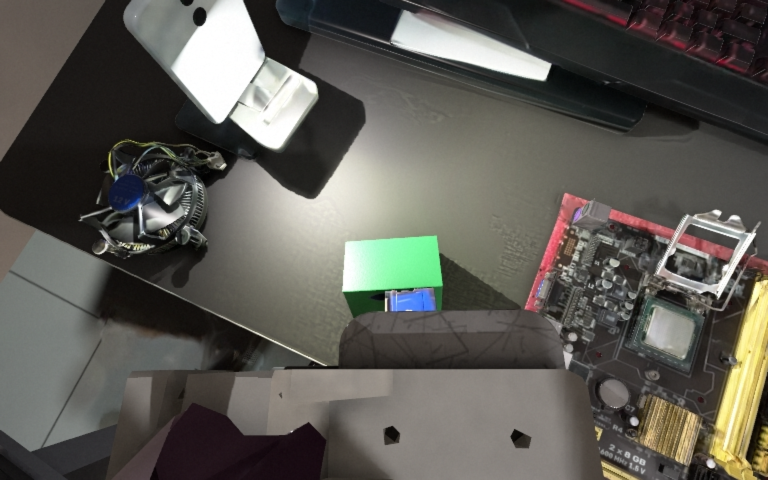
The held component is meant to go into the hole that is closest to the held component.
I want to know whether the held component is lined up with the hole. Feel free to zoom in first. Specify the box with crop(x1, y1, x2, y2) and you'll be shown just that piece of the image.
crop(340, 210, 500, 370)
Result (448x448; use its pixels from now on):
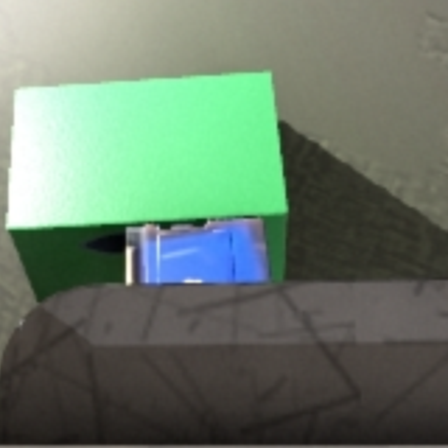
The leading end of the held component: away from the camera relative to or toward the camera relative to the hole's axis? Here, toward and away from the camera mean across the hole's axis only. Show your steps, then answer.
Leading end at [194, 226], hole at [157, 241]
Gap along the axis ≈ 3.1 mm
Pushed straight in, it lands at [193, 215]
Its miss has a component of 25.2 px toward the camera
Scale that way ≈ 1.93 px/mm
Offset = 25.2 / 1.93 = 13.1 mm
=> Toward
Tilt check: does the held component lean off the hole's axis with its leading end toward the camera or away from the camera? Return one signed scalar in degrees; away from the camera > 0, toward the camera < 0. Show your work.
If it were straight, the held component would be seen about 61° from end-on
It's seen about 47° from end-on
Its rear end leans 61 - 47 = 14° toward the camera, so its leading end points away from the camera
=> 14
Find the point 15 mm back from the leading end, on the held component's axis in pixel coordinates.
[197, 274]
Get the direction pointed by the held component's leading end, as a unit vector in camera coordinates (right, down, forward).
[0.01, -0.63, 0.78]
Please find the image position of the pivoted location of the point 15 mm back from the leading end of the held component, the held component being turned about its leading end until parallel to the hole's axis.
[197, 283]
